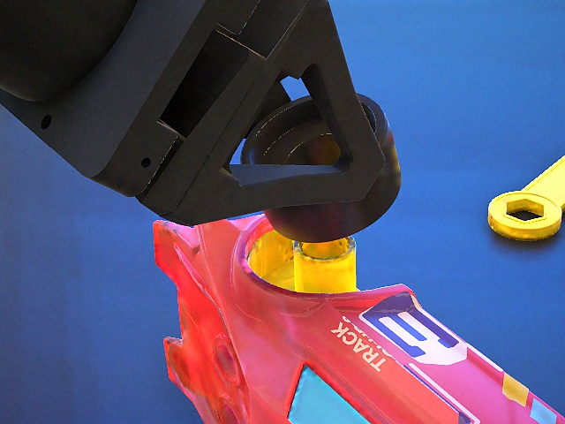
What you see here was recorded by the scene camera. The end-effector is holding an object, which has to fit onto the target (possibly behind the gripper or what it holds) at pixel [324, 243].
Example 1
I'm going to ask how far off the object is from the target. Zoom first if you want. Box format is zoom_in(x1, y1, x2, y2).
zoom_in(220, 90, 430, 300)
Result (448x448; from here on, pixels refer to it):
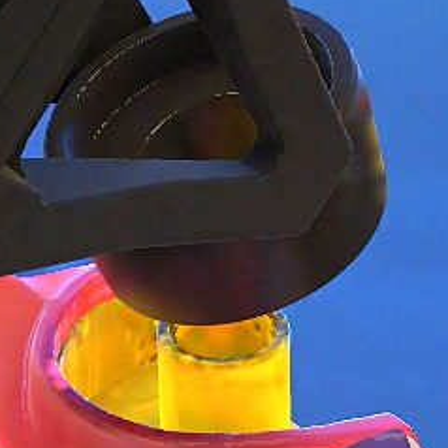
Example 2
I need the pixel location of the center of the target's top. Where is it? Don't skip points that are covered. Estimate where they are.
(223, 326)
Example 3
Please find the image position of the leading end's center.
(242, 220)
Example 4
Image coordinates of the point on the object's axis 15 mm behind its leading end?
(212, 145)
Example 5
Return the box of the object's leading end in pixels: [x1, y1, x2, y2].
[100, 120, 388, 327]
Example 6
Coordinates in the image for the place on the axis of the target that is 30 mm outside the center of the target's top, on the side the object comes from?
(219, 153)
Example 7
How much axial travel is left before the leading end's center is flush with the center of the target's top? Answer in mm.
17.7 mm
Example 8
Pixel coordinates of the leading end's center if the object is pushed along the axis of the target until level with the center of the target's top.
(244, 321)
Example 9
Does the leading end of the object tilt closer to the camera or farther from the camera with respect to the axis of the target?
Farther
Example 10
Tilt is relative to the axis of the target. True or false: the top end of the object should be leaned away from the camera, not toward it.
True
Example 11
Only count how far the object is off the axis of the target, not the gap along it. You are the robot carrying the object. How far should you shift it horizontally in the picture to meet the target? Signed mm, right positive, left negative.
-3.1 mm
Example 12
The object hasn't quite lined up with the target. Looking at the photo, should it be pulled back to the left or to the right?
It should be pulled back to the left.
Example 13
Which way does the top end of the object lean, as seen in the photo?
Left
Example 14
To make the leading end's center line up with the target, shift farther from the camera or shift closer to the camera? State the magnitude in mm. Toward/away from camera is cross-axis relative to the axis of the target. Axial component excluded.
1.5 mm closer
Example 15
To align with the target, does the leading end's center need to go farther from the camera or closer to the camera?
Closer
